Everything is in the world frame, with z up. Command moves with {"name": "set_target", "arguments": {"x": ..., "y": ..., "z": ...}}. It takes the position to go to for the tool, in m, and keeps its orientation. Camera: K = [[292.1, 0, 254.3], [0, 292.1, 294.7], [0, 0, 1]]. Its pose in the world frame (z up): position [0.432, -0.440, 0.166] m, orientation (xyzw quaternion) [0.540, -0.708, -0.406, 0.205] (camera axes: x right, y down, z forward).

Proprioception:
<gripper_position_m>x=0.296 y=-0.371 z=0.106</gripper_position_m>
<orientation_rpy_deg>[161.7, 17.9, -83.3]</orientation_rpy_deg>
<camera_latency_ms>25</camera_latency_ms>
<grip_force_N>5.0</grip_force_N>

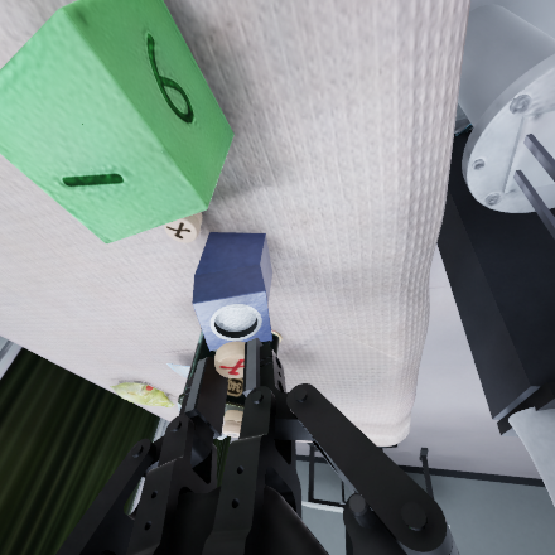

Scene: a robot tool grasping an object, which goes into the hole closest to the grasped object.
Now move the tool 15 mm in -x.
{"name": "set_target", "arguments": {"x": 0.281, "y": -0.371, "z": 0.106}}

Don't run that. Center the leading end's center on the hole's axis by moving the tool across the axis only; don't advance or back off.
{"name": "set_target", "arguments": {"x": 0.292, "y": -0.371, "z": 0.106}}

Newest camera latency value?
25 ms
